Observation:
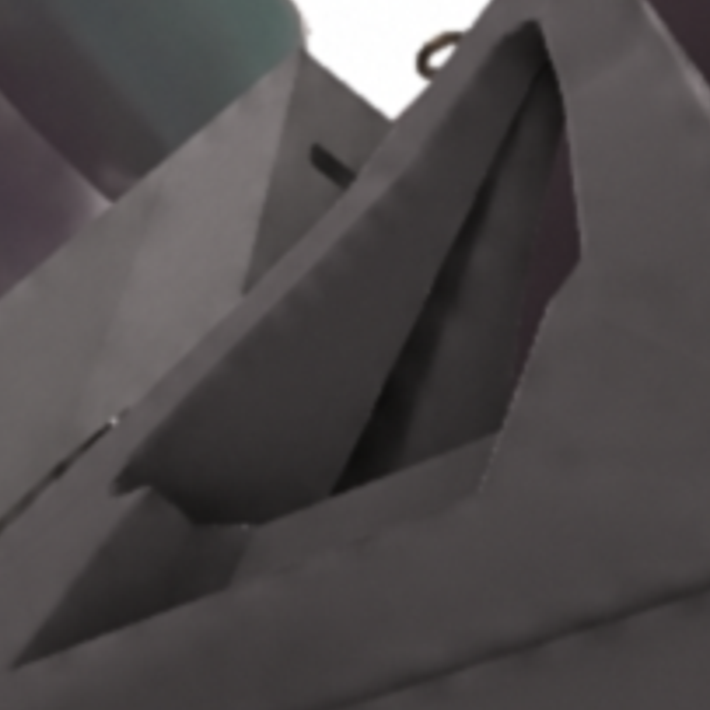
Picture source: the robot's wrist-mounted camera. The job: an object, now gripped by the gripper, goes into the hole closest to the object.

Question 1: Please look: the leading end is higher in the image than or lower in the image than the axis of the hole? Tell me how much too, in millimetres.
higher, 2.8 mm
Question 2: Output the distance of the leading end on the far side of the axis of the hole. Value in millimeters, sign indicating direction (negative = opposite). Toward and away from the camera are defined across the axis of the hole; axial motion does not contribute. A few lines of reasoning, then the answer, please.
Leading end at (420, 77), hole at (339, 173)
Gap along the axis ≈ 13.8 mm
Pushed straight in, it lands at (341, 142)
Its miss has a component of 17.6 px farther from the camera
Scale that way ≈ 5.05 px/mm
Offset = 17.6 / 5.05 = 3.5 mm
So: +3.5
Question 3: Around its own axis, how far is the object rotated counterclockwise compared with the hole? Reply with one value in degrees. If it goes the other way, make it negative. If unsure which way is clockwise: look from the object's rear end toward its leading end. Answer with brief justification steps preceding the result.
Across its leading end, its midline runs from (417, 70) to (422, 83)
Matched to the hole, that would run from (419, 72) to (420, 82)
So it's rolled about 23° counterclockwise
So: +23
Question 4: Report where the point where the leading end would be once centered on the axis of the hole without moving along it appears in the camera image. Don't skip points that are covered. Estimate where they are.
(421, 106)
